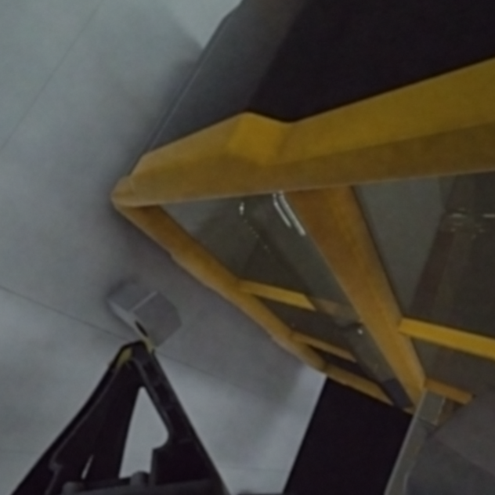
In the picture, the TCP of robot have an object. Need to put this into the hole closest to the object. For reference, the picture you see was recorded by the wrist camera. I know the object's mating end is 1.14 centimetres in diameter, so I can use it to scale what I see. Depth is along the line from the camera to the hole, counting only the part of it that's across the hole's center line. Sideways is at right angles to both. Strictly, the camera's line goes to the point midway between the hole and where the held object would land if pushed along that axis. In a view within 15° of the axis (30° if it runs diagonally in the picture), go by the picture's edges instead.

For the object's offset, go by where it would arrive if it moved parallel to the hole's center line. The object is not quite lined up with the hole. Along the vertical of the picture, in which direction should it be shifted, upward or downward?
Upward
